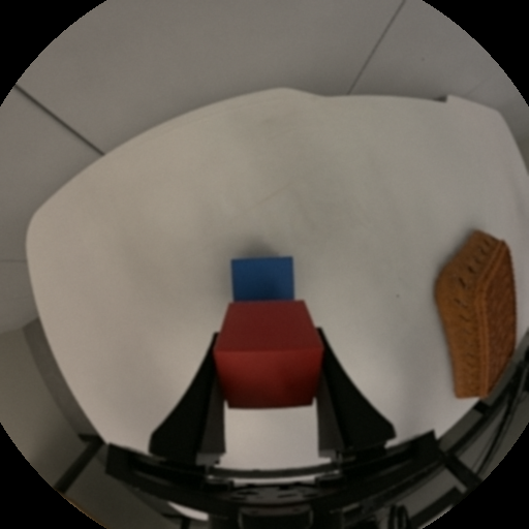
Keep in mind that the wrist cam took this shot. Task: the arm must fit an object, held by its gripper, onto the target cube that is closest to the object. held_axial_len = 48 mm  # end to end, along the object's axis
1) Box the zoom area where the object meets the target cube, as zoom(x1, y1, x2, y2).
zoom(100, 200, 340, 440)
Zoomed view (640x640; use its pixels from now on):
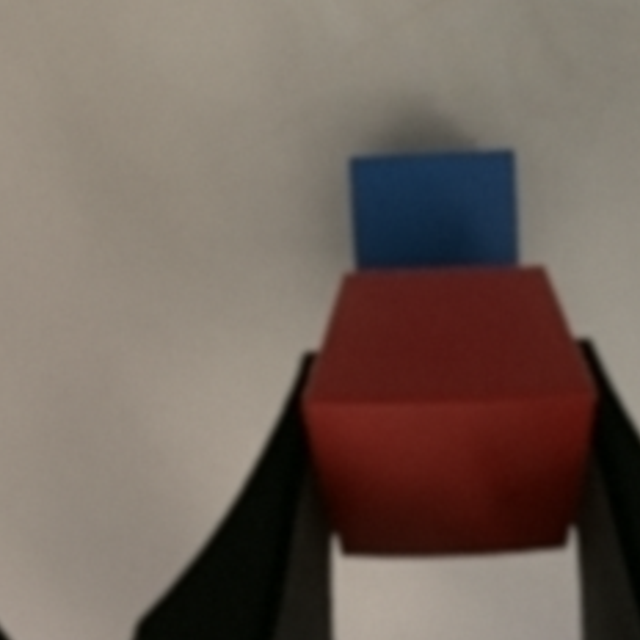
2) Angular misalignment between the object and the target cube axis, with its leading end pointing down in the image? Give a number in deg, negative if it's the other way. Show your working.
Leading end at [447, 348]
30 mm back along its center line: [450, 428]
If it were straight, that would be at [457, 392]
The difference has a component of 38.0 px down in the image
At about 4.36 px/mm, that's 38.0 / 4.36 = 8.7 mm
Its back end leans asin(8.7 / 30) = 17° that way, so its leading end points up in the image
Answer: -17
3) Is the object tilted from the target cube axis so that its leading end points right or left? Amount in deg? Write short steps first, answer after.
Leading end at [447, 348]
30 mm back along its center line: [450, 428]
If it were straight, that would be at [457, 392]
The difference has a component of 6.7 px left
At about 4.91 px/mm, that's 6.7 / 4.91 = 1.4 mm
Its back end leans asin(1.4 / 30) = 3° that way, so its leading end points right
Answer: right, 3°
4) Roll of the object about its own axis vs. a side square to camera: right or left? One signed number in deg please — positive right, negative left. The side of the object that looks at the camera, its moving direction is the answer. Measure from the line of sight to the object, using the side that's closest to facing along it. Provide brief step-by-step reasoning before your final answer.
Across its leading end, its midline runs from [352, 350] to [541, 343]
Square to the camera, that would run from [352, 350] to [541, 343]
So it's rolled about 0°
Answer: 0
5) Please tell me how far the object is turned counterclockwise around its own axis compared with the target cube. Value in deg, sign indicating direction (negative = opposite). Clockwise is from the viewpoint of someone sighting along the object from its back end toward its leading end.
0
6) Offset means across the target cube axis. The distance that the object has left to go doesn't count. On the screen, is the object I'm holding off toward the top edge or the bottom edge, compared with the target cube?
bottom
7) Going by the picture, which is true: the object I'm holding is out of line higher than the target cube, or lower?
lower
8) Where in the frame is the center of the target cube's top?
[436, 236]
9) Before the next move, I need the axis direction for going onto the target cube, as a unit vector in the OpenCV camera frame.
[-0.06, 0.00, 1.00]
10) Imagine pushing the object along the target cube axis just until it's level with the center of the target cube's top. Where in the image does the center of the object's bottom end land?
[441, 322]
